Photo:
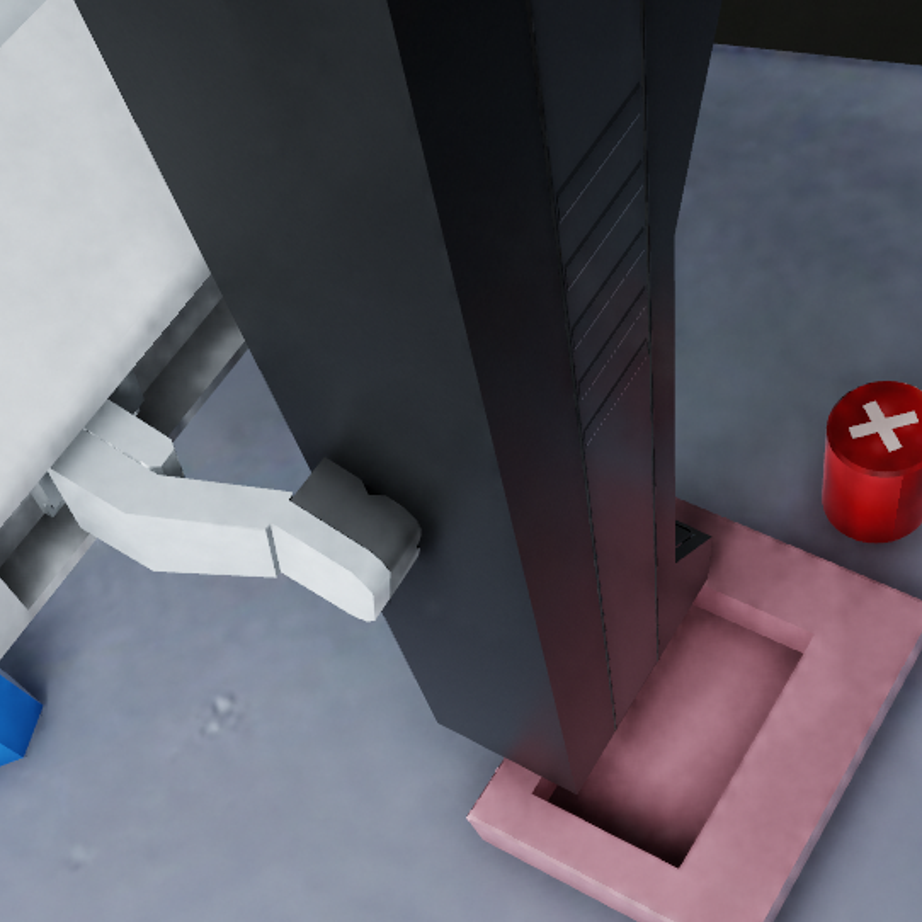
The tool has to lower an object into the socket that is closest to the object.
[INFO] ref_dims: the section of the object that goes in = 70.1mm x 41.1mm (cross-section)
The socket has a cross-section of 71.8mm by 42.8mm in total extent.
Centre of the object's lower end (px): (575, 648)
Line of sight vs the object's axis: 28°
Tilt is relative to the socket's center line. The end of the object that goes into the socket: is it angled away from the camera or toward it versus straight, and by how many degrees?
Away from the camera, 3°
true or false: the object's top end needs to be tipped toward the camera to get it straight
false
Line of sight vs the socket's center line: 26°
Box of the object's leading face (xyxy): [436, 513, 708, 795]
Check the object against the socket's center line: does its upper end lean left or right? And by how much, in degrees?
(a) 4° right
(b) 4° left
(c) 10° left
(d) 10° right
a
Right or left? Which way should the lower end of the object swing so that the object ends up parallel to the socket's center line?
Right
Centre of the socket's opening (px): (675, 712)
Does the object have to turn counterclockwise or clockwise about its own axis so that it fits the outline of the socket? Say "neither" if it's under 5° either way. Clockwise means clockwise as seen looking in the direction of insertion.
neither
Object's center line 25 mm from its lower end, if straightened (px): (557, 596)
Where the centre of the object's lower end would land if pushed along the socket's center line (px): (578, 654)
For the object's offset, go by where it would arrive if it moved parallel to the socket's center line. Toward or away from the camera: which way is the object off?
Away from the camera
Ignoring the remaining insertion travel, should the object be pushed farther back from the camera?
No.
